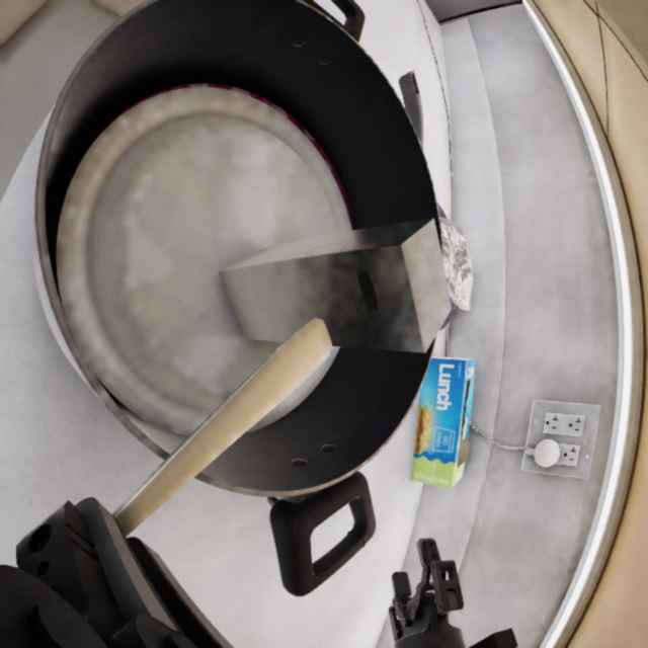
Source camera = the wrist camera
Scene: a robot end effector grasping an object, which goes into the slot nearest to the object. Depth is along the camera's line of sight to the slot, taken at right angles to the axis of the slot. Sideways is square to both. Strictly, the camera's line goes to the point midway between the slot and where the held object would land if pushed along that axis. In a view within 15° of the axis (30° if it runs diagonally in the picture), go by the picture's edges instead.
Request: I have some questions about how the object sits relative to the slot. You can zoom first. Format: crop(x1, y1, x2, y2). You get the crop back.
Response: crop(210, 220, 450, 460)
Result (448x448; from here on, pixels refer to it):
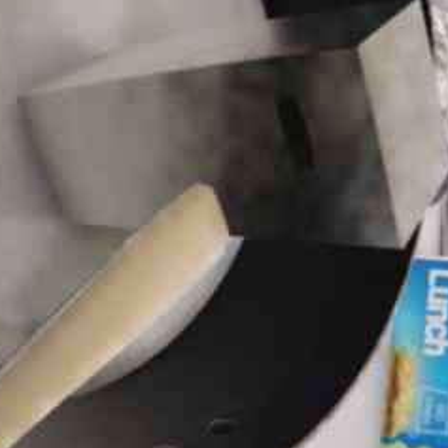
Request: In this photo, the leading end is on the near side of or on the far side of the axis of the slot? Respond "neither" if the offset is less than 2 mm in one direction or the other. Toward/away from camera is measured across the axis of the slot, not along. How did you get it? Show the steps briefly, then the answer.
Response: Leading end at (218, 212), slot at (296, 135)
Gap along the axis ≈ 23.1 mm
Pushed straight in, it lands at (282, 152)
Its miss has a component of 21.9 px to the far side
Scale that way ≈ 3.86 px/mm
Offset = 21.9 / 3.86 = 5.7 mm
Answer: far side
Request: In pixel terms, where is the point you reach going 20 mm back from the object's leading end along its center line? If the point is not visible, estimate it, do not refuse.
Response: (146, 279)
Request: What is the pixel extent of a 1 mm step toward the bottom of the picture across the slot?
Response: 5.1
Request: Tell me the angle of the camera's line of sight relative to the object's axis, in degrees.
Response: 49
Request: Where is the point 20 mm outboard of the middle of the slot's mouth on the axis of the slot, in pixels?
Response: (242, 185)
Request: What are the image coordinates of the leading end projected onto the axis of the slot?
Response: (232, 194)
